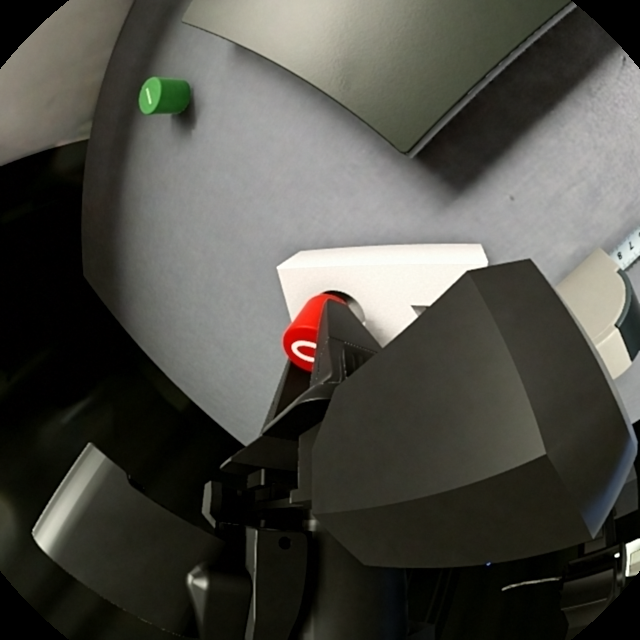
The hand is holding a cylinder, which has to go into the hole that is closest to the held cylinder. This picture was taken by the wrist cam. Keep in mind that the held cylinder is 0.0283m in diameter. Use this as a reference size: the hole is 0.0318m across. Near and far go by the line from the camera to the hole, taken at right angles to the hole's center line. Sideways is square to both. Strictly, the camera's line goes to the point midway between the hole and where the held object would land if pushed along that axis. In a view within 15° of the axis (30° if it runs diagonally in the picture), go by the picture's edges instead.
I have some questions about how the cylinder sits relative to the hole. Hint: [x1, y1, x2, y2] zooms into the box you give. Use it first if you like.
[280, 250, 400, 370]
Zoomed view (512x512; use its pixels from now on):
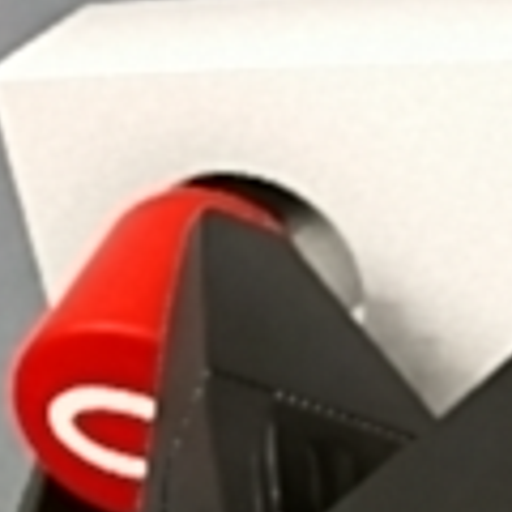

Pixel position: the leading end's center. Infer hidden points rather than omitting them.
(209, 284)

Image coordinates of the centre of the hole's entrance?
(245, 283)

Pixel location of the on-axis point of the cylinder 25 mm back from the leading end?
(138, 414)

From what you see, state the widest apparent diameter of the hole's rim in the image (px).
247 px

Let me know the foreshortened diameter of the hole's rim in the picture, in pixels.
196 px

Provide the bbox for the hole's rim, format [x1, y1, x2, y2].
[133, 170, 364, 385]

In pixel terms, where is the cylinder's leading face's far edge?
(160, 352)

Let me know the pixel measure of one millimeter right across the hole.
7.8

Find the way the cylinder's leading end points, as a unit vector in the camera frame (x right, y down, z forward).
[0.33, -0.57, 0.75]

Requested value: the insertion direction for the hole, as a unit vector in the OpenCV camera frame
[0.40, -0.50, 0.76]

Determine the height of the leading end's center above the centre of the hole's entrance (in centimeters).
0.68 cm

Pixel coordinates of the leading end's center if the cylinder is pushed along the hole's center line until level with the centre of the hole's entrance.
(229, 258)

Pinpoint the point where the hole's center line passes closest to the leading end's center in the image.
(226, 310)

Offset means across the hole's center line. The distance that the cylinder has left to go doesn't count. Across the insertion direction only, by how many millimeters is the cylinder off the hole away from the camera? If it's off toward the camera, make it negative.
-1.7 mm

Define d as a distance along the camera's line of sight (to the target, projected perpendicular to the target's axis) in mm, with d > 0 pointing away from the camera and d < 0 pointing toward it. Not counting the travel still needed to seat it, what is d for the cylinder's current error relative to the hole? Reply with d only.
-1.7

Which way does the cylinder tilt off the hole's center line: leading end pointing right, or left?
left

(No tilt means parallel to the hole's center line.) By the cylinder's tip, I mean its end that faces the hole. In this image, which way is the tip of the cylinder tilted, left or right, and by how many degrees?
Left, 5 degrees

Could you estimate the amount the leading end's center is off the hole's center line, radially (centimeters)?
0.39 cm
